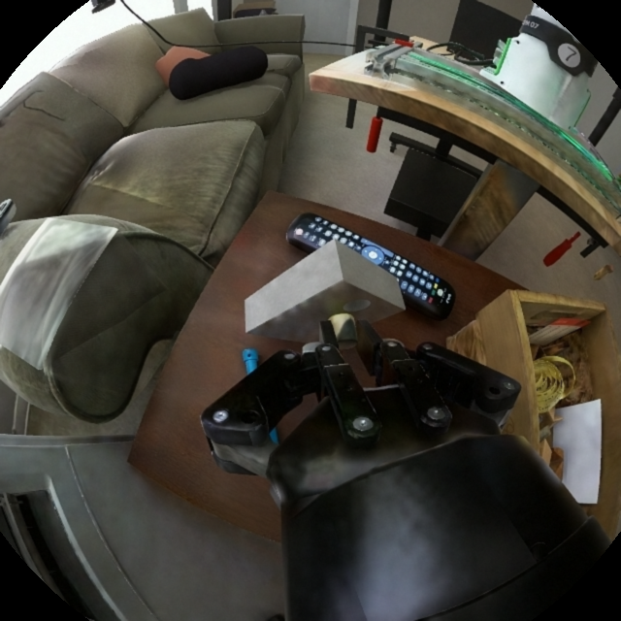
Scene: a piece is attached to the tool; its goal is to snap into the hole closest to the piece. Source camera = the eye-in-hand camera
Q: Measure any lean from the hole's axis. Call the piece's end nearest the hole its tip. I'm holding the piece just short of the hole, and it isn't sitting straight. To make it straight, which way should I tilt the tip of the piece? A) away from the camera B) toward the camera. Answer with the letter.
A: B
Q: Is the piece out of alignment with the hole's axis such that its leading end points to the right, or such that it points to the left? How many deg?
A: 1° right
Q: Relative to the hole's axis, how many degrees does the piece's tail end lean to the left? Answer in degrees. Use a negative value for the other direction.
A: 1
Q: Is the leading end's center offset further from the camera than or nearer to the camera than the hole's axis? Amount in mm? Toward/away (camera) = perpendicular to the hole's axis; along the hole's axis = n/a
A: 2.2 mm further
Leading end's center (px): (340, 319)
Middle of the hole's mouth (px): (356, 305)
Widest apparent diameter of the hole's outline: 28 px
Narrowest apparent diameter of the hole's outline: 10 px
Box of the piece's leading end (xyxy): [327, 312, 353, 324]
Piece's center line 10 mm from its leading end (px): (342, 332)
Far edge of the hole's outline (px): (357, 310)
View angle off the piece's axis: 64°
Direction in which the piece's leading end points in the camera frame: [-0.08, -0.87, 0.48]
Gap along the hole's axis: 6.6 mm
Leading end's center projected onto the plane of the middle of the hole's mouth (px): (339, 310)
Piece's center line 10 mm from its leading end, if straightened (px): (342, 332)
